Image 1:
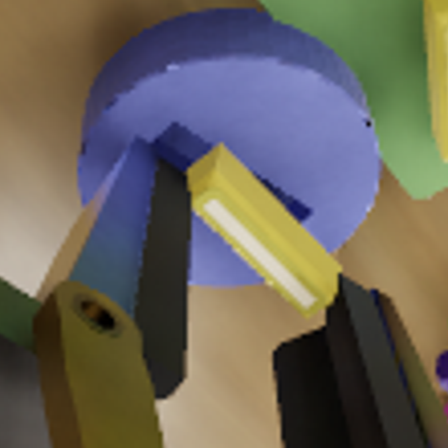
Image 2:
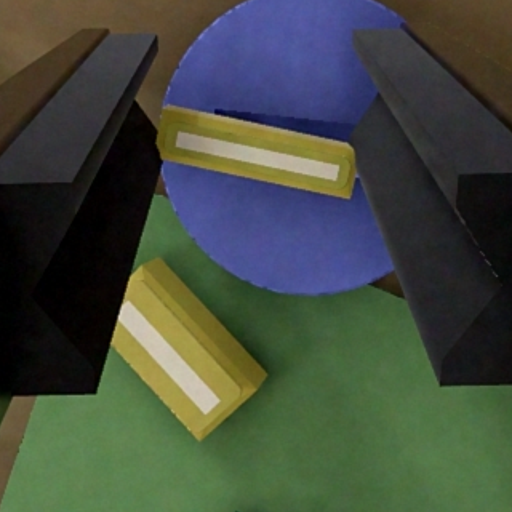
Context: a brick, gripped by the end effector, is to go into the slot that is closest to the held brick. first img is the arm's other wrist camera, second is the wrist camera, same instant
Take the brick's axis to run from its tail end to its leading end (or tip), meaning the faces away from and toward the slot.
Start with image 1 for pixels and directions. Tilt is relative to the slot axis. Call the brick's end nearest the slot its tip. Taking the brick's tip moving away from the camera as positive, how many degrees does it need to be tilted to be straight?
-13°
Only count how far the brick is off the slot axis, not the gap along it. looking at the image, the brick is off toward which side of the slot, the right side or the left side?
the right side
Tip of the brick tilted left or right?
Right
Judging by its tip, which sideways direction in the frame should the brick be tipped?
Left
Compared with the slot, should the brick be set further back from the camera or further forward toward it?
Further forward
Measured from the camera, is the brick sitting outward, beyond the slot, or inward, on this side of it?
Outward
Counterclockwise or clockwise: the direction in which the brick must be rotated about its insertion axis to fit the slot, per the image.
counterclockwise
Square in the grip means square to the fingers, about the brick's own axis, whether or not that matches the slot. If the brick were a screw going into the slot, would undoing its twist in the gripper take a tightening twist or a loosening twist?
It would take a loosening twist of 13 degrees.
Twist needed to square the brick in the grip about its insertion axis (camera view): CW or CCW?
CCW
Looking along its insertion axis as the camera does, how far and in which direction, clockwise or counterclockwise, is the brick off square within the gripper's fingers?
It's 13° clockwise off square in the fingers.
